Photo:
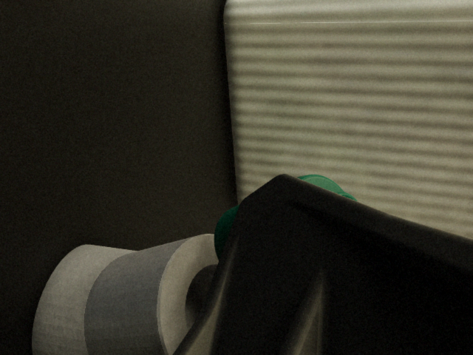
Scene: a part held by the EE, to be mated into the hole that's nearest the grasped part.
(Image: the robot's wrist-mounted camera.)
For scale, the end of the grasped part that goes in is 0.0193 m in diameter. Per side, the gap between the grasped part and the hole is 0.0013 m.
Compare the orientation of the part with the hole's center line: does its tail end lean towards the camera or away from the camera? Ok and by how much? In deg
Towards, 12°
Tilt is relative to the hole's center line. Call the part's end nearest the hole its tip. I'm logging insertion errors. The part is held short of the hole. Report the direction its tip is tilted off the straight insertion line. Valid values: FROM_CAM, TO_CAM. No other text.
FROM_CAM
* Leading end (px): (245, 244)
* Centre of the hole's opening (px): (220, 312)
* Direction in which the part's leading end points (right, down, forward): [-0.59, 0.28, 0.76]
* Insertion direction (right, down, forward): [-0.75, 0.25, 0.62]
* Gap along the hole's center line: 10 mm
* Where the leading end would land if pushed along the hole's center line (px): (210, 252)
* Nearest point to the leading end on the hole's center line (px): (255, 308)
